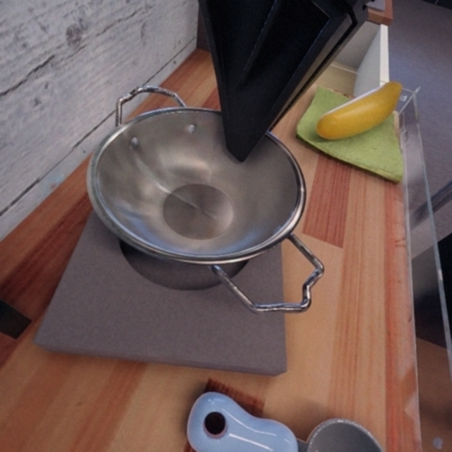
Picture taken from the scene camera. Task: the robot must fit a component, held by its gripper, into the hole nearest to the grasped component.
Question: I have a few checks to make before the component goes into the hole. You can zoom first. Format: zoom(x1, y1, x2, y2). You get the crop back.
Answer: zoom(90, 140, 330, 380)
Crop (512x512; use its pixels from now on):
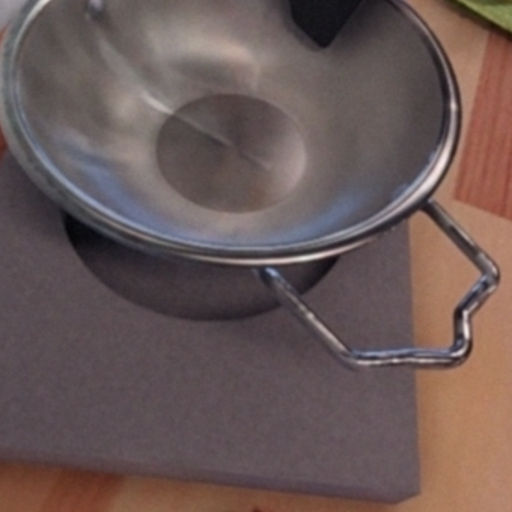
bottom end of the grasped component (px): (232, 150)
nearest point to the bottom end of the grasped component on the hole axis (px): (216, 149)
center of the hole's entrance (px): (213, 181)
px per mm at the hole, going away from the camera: 3.0
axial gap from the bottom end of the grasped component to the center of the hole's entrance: 14.7 mm
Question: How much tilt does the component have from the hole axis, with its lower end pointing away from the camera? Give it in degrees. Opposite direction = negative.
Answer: -1
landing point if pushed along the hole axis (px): (227, 183)
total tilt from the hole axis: 1°
